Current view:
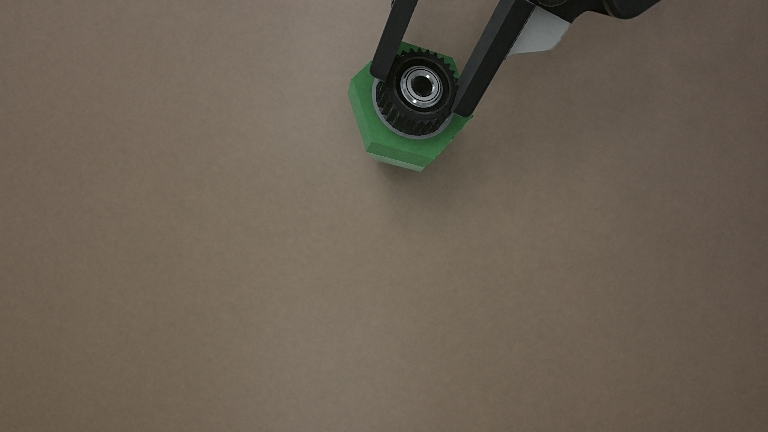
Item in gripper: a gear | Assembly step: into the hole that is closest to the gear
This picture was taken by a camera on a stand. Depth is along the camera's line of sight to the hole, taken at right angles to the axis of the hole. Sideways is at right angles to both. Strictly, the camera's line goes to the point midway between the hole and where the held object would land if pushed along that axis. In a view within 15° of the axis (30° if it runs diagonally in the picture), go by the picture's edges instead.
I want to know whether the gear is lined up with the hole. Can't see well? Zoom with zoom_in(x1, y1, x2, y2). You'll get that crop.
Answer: zoom_in(340, 50, 480, 190)
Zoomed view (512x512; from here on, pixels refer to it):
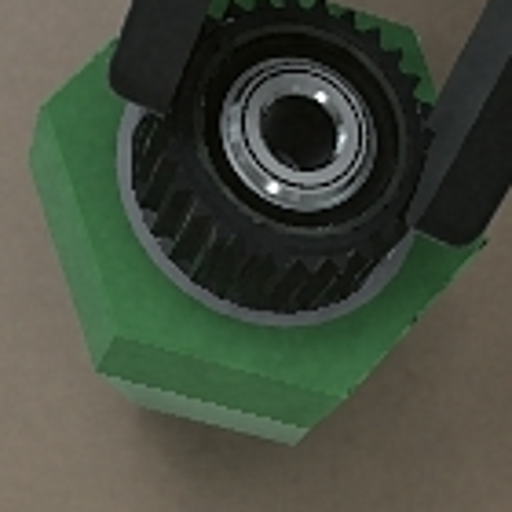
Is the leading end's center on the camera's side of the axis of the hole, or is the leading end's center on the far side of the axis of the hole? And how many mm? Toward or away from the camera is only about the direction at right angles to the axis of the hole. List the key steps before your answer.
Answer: Leading end at (266, 184), hole at (272, 173)
Gap along the axis ≈ 2.2 mm
Pushed straight in, it lands at (260, 193)
Its miss has a component of 23.9 px towards the camera
Scale that way ≈ 8.47 px/mm
Offset = 23.9 / 8.47 = 2.8 mm
Answer: Camera's side, 2.8 mm
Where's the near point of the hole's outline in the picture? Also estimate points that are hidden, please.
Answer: (200, 286)
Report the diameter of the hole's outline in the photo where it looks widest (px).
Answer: 294 px
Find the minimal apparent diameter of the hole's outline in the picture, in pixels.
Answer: 260 px
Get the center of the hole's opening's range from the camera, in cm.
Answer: 14.8 cm
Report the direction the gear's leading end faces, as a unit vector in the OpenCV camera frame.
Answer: [-0.21, 0.13, 0.97]
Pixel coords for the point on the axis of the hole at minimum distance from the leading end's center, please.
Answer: (279, 163)
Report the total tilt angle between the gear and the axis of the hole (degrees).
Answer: 0°
